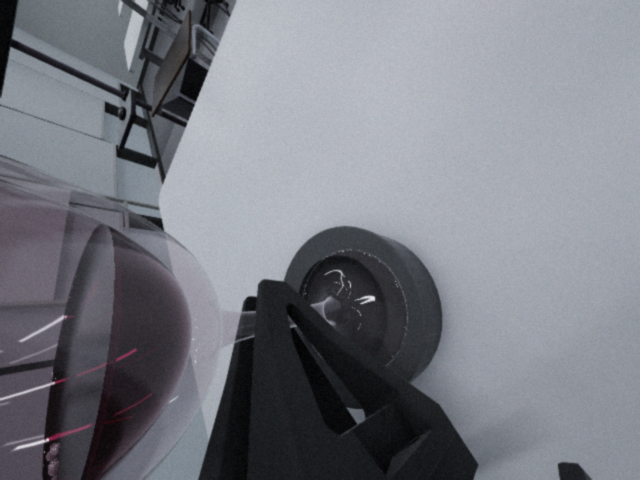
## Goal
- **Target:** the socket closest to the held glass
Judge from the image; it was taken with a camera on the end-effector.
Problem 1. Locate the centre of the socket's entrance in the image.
[335, 309]
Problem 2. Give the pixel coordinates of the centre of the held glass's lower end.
[348, 308]
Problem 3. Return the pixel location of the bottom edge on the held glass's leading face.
[359, 373]
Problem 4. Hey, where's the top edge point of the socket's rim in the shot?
[327, 257]
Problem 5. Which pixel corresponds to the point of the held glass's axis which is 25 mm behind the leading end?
[324, 311]
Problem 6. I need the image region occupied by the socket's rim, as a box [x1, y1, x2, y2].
[297, 255, 386, 370]
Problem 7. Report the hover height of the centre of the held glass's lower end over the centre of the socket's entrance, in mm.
5.8
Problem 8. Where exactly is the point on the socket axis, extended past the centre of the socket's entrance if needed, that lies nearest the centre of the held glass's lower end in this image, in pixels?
[330, 310]
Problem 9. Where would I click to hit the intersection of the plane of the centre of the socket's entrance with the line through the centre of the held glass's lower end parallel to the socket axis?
[353, 307]
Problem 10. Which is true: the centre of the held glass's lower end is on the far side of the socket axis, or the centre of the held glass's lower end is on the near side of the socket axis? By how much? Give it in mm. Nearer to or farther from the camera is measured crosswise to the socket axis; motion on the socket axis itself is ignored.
14.6 mm to the near side
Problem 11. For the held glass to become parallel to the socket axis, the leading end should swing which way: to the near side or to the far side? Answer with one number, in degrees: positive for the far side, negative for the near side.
-3
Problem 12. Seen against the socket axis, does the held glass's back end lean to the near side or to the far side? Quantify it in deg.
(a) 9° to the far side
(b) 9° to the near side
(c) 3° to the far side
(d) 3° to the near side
d
